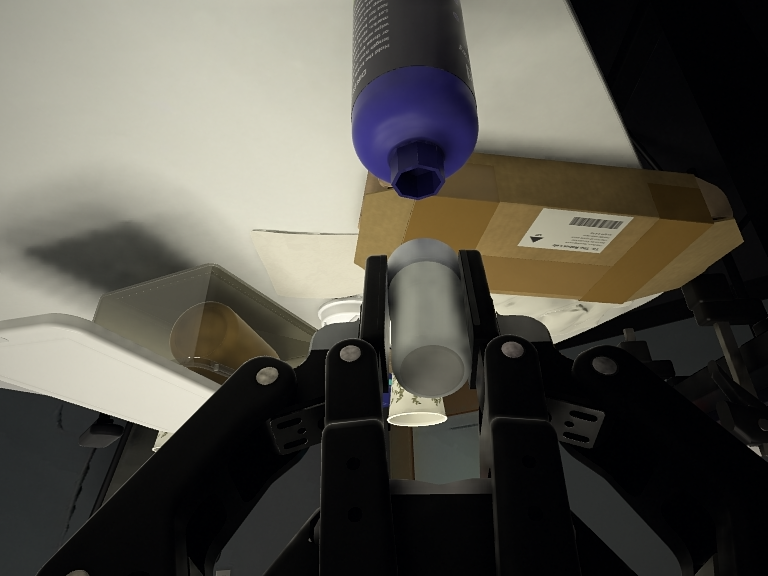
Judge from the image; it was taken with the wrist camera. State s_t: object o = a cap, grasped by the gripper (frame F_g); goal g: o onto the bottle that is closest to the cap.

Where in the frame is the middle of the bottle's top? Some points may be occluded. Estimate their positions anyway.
(418, 183)

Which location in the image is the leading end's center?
(423, 272)

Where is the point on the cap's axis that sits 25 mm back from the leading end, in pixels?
(427, 312)

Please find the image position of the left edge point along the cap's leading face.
(385, 275)

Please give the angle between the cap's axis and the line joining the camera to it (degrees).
27

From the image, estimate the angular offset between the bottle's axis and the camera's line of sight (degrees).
50

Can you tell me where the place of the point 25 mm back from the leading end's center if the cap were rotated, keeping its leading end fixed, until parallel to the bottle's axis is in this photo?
(428, 344)

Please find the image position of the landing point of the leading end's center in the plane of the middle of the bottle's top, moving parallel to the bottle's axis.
(417, 182)

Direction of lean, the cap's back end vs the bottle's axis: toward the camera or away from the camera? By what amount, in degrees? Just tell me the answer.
34° toward

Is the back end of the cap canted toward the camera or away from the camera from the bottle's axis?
toward

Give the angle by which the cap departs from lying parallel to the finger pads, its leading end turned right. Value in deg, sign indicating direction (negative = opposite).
0
